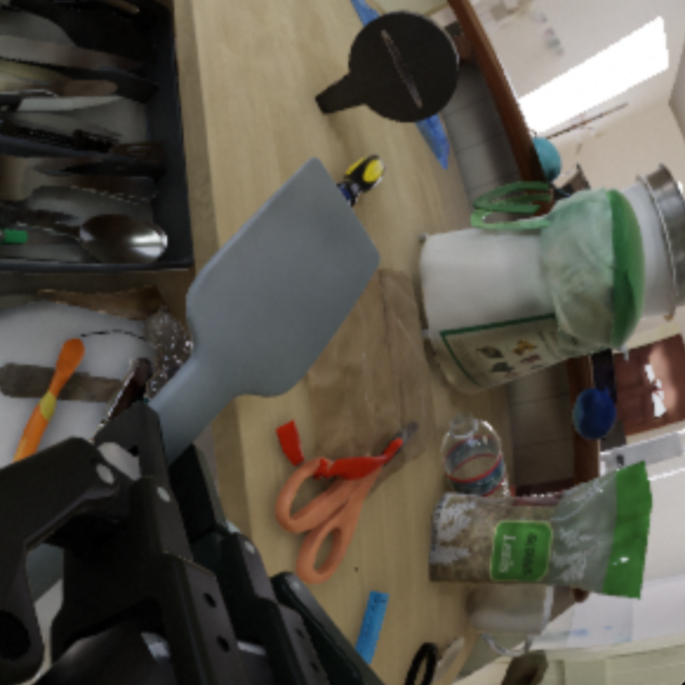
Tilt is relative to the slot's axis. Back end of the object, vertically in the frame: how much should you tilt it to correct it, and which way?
21°, up

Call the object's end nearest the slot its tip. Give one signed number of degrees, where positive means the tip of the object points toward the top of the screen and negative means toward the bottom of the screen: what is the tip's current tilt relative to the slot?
21

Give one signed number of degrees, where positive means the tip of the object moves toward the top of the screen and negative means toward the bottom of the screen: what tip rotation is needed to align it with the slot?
-21

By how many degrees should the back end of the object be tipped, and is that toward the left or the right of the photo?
14°, toward the right.

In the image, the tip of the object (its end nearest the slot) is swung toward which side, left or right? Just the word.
right

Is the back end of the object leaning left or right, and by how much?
Left, 14°

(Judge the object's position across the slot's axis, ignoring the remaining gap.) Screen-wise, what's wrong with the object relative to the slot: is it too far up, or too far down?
It's too far down on the screen.

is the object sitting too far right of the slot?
yes

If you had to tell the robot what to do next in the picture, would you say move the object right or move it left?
I'd say move it left.

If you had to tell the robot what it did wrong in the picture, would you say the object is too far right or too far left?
I'd say it's too far right.
